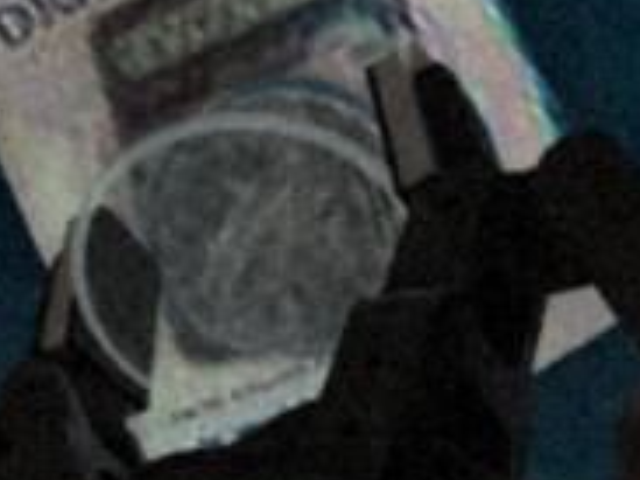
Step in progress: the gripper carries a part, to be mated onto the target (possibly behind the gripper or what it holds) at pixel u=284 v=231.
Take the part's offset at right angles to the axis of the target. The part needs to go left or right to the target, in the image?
Right
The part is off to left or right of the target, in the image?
Left
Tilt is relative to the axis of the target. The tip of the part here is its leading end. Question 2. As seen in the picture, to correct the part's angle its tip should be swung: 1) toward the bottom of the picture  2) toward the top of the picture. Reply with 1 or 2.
1
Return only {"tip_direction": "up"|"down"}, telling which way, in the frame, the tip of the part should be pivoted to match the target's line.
{"tip_direction": "down"}
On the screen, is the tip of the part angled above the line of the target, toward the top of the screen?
Yes
